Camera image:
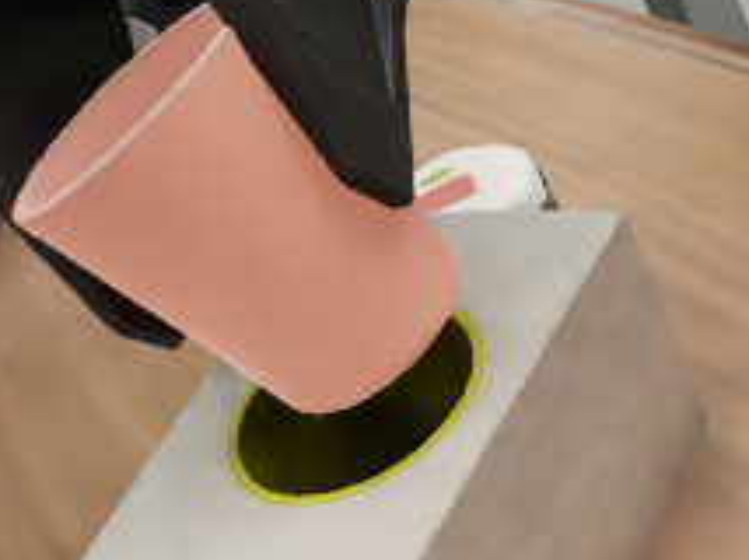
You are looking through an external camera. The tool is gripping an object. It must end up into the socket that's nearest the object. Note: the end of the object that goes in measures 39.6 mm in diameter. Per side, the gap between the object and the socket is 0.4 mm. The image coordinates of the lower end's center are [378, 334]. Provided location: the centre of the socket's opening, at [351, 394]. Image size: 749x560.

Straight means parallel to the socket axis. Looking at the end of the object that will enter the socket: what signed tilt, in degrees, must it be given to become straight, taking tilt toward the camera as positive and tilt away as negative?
-9°
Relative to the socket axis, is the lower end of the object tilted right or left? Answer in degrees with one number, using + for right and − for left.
10
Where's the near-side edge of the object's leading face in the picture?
[407, 377]
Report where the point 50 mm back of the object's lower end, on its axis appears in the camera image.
[134, 105]
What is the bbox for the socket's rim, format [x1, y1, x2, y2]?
[237, 304, 473, 496]
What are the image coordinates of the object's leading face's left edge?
[299, 407]
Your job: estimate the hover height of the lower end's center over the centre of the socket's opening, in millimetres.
7 mm
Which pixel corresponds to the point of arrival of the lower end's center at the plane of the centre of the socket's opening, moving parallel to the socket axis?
[398, 365]
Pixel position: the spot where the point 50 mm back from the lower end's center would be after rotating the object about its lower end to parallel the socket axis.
[197, 72]
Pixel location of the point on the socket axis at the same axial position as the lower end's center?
[330, 364]
